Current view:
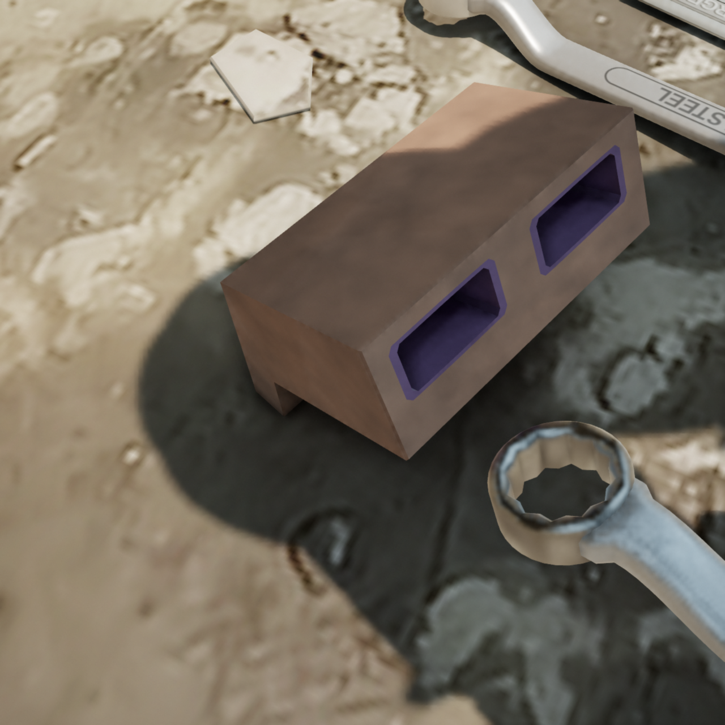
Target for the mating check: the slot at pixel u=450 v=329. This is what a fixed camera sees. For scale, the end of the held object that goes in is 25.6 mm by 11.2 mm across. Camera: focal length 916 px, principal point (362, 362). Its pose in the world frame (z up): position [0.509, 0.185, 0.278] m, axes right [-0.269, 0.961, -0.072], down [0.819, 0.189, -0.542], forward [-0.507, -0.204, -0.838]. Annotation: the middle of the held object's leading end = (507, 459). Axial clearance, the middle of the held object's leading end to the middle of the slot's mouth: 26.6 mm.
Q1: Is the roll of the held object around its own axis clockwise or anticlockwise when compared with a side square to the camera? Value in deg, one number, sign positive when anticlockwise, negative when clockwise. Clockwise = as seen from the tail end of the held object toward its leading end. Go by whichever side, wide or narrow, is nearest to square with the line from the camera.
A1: -27
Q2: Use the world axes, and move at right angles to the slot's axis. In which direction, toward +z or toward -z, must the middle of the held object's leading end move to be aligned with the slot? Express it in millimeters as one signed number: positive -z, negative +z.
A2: -9
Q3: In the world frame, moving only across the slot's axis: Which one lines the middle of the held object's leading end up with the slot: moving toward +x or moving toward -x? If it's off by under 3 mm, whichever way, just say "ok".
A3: -x
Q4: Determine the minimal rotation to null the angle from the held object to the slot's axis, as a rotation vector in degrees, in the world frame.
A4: [4, -2, 0]
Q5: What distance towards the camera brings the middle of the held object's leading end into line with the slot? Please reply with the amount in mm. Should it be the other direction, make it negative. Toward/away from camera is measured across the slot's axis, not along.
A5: 0
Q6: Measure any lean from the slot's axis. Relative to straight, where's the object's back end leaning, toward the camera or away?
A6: It's leaning away from the camera.
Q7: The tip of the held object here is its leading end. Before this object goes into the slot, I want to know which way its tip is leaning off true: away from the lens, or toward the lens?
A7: Toward the lens
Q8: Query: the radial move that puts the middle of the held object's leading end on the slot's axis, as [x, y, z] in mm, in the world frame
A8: [-15.7, 4.8, 8.6]
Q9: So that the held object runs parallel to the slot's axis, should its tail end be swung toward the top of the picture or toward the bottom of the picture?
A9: up
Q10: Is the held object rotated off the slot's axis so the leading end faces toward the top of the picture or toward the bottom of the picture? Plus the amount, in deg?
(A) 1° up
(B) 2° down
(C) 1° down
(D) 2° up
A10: D
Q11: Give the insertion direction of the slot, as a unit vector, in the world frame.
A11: [-0.45, -0.82, -0.35]
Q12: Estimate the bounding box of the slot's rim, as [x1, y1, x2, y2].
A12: [394, 264, 501, 395]
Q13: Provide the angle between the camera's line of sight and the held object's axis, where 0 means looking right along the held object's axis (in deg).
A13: 61°
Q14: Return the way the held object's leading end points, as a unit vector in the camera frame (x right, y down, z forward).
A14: [-0.67, -0.37, 0.64]
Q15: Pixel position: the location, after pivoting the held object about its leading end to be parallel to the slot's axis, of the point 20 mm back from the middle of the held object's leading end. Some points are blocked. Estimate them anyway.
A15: (593, 505)
